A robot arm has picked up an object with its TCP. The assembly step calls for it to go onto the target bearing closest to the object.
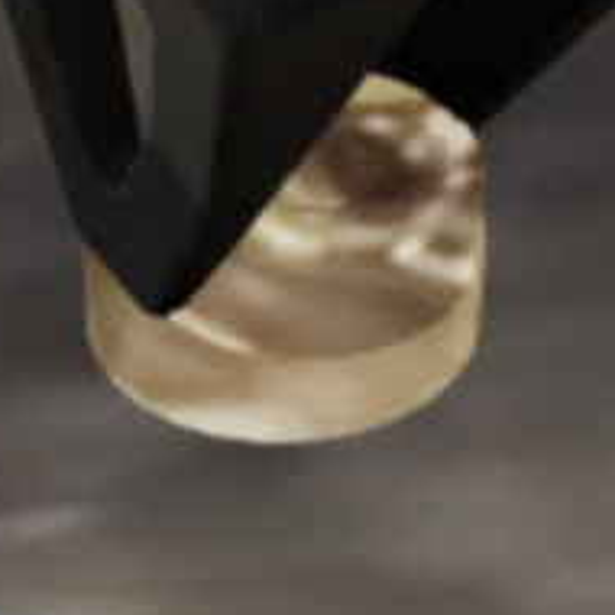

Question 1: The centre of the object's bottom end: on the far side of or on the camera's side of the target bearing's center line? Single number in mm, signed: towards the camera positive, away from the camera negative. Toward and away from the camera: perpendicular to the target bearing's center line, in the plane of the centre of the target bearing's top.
3.0
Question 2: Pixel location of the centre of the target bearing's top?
x=282, y=235
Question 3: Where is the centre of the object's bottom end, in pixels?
x=304, y=249
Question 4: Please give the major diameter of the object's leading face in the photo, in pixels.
342
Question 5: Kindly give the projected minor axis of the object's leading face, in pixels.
209
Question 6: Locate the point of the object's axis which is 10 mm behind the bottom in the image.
x=306, y=167
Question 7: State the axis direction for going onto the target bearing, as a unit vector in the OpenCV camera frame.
[0.08, 0.71, 0.70]
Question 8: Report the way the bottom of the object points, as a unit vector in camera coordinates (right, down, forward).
[0.06, 0.71, 0.70]
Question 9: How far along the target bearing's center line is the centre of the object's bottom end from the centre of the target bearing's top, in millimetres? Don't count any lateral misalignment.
0.5 mm
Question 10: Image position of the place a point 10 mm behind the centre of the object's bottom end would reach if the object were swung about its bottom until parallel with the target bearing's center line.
x=305, y=166
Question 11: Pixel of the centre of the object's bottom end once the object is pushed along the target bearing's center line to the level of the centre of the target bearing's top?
x=304, y=253
